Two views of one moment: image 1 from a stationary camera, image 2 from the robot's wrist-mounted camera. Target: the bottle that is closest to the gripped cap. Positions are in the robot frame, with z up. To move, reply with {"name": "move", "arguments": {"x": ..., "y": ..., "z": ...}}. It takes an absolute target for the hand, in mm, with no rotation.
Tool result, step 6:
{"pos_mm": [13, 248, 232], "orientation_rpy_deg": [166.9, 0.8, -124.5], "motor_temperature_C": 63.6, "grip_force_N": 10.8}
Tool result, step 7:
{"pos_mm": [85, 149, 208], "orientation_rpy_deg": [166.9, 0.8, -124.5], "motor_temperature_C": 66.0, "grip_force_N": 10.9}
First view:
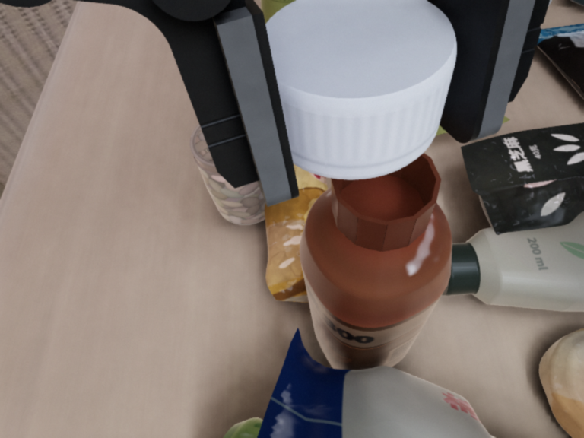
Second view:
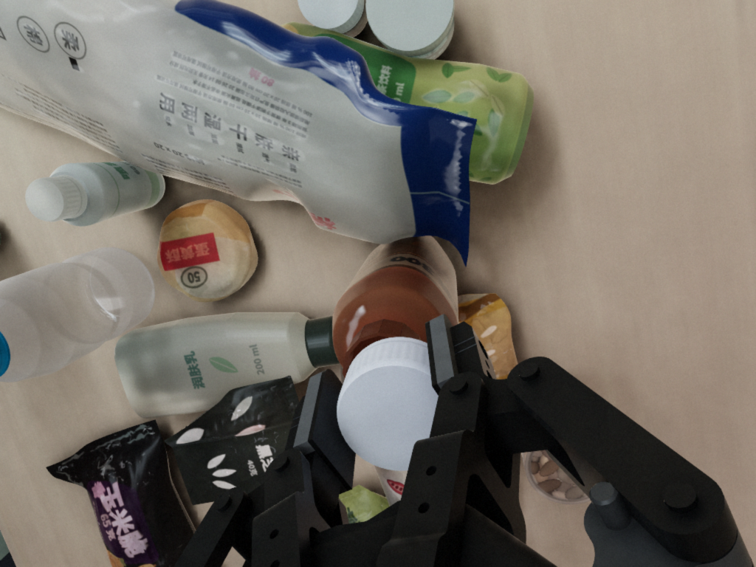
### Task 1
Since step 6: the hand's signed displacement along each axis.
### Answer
[72, -99, -24]
